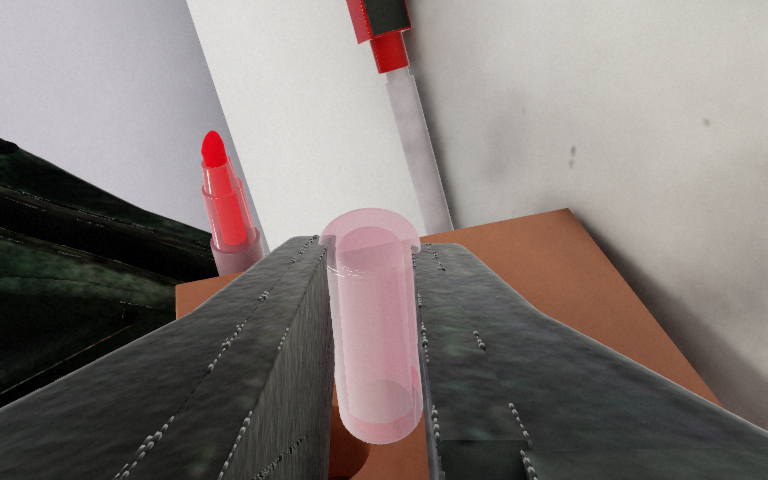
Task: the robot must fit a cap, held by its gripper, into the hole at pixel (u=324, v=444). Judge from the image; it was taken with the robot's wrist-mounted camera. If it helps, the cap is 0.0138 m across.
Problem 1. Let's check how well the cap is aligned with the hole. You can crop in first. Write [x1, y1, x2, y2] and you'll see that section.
[170, 90, 560, 480]
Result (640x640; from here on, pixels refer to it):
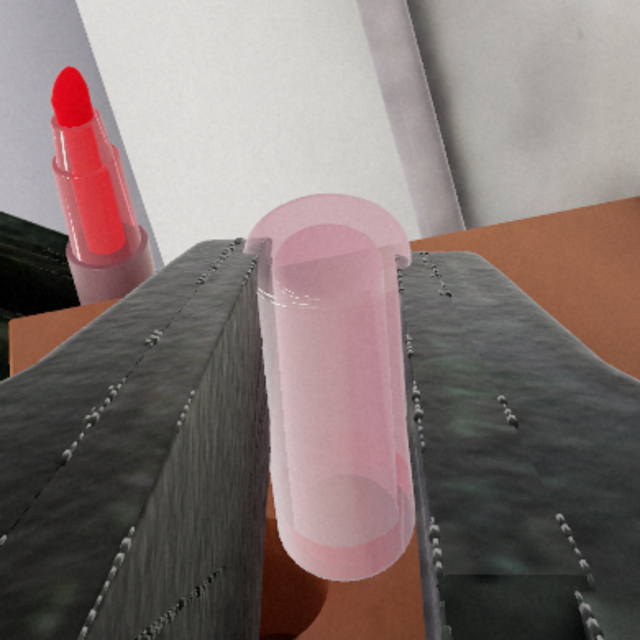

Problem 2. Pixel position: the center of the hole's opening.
[253, 581]

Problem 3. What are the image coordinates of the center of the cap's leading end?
[346, 519]

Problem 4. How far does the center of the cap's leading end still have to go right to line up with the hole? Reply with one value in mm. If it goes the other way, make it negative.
-10.0

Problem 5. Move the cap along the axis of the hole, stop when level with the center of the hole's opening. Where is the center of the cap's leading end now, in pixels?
[347, 540]

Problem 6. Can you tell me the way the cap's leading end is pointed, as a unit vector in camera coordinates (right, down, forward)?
[0.04, 0.71, 0.70]

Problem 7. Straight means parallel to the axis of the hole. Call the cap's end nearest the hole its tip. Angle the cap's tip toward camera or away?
toward

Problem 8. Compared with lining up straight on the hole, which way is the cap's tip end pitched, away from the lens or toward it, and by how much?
Away from the lens, 4°

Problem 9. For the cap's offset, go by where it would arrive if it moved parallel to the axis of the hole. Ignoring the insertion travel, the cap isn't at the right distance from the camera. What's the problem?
It's too far from the camera.

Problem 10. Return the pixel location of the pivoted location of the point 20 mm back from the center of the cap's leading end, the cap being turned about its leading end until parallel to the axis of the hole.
[337, 385]

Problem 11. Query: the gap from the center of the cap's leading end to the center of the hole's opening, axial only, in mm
3.6

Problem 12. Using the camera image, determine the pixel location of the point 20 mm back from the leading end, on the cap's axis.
[337, 397]
